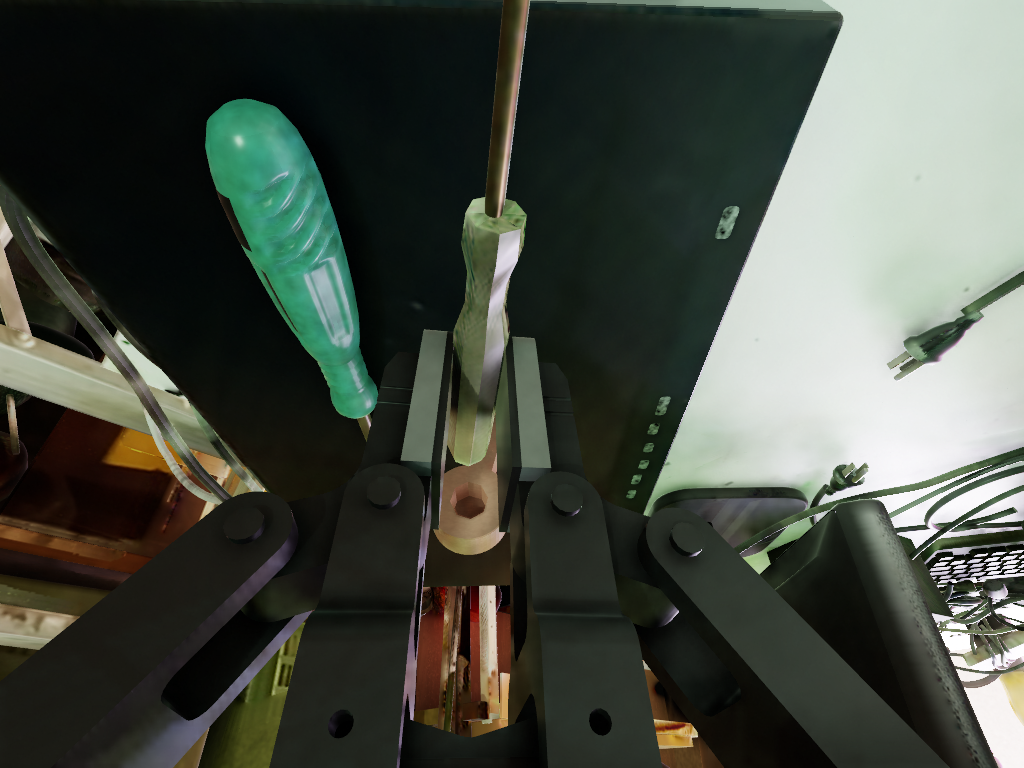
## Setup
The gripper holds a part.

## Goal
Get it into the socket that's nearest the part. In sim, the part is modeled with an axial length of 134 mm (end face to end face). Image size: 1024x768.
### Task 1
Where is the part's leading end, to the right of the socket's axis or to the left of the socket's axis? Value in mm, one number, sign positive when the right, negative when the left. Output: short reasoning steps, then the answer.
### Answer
Leading end at (467, 449), socket at (469, 499)
Gap along the axis ≈ 39.6 mm
Pushed straight in, it lands at (472, 510)
Its miss has a component of 2.4 px to the right
Scale that way ≈ 2.91 px/mm
Offset = 2.4 / 2.91 = 0.8 mm
So: 0.8
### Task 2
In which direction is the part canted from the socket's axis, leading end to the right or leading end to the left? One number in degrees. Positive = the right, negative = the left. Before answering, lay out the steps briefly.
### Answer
Leading end at (467, 449)
50 mm back along its center line: (480, 325)
If it were straight, that would be at (457, 319)
The difference has a component of 22.8 px to the right
At about 4.95 px/mm, that's 22.8 / 4.95 = 4.6 mm
Its back end leans asin(4.6 / 50) = 5° that way, so its leading end points to the left
So: -5
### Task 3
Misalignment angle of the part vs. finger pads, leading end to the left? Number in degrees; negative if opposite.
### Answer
0
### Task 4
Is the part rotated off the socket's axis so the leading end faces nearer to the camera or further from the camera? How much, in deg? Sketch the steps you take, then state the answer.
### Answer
If it were straight, the part would be seen about 32° from end-on
It's seen about 30° from end-on
Its back end leans 32 - 30 = 2° nearer to the camera, so its leading end points further from the camera
So: 2 deg further
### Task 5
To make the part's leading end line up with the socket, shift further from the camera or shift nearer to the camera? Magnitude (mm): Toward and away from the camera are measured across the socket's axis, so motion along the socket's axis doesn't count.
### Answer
3.8 mm further
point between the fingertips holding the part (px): (476, 385)
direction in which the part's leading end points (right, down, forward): [-0.12, 0.60, 0.79]
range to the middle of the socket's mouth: 17.8 cm
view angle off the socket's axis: 26 deg
